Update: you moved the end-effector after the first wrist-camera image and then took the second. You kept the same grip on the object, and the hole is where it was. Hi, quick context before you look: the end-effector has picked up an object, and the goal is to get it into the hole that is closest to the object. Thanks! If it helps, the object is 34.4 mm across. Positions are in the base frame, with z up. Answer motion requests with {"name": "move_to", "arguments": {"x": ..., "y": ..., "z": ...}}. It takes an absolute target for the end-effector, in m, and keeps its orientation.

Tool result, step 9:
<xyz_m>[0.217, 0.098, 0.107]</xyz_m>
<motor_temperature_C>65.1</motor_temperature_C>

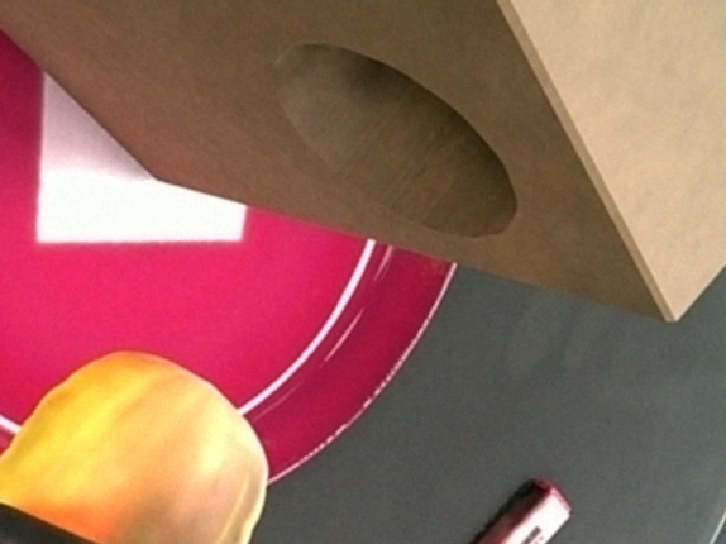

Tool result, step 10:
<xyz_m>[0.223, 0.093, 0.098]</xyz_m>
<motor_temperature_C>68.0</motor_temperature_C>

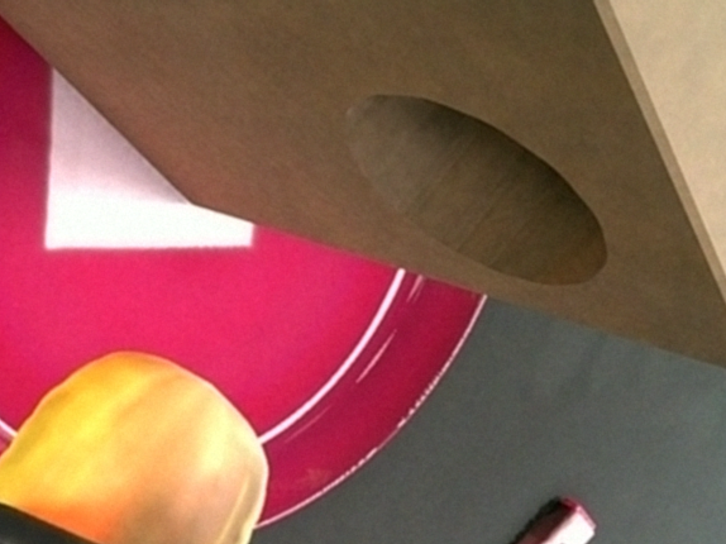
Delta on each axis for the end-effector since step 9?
[0.006, -0.005, -0.009]
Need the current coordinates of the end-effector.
[0.223, 0.093, 0.098]
